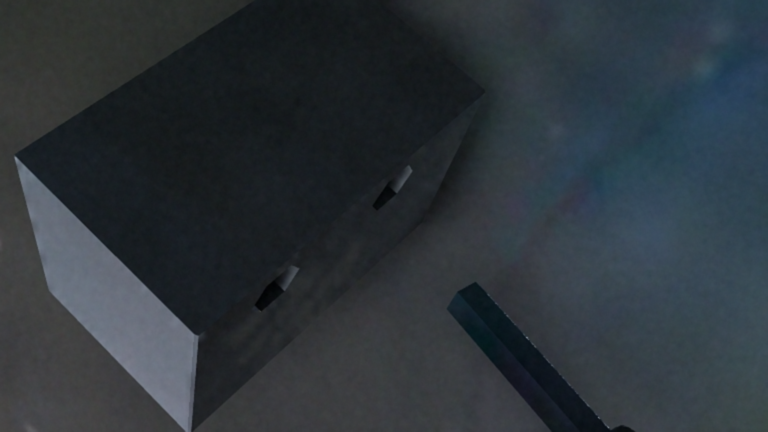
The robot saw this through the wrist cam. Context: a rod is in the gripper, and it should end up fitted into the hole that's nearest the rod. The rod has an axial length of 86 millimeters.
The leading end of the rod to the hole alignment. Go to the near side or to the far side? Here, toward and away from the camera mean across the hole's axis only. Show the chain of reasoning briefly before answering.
Leading end at [464, 298], hole at [392, 188]
Gap along the axis ≈ 22.1 mm
Pushed straight in, it lands at [373, 215]
Its miss has a component of 3.6 px to the far side
Scale that way ≈ 1.21 px/mm
Offset = 3.6 / 1.21 = 3.0 mm
Final answer: Near side
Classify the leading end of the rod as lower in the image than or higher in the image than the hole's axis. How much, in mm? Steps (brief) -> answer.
Leading end at [464, 298], hole at [392, 188]
Gap along the axis ≈ 22.1 mm
Pushed straight in, it lands at [373, 215]
Its miss has a component of 33.4 px toward the bottom of the picture
Scale that way ≈ 5.64 px/mm
Offset = 33.4 / 5.64 = 5.9 mm
Final answer: 5.9 mm lower
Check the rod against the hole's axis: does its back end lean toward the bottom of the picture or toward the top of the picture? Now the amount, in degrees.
6 degrees down
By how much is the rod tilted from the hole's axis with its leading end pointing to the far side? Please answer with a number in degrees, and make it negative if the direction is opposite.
21
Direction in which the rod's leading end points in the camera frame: [-0.56, -0.64, 0.53]
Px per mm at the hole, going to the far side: 1.2
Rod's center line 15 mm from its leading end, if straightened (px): [530, 357]
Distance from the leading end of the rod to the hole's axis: 6.6 mm
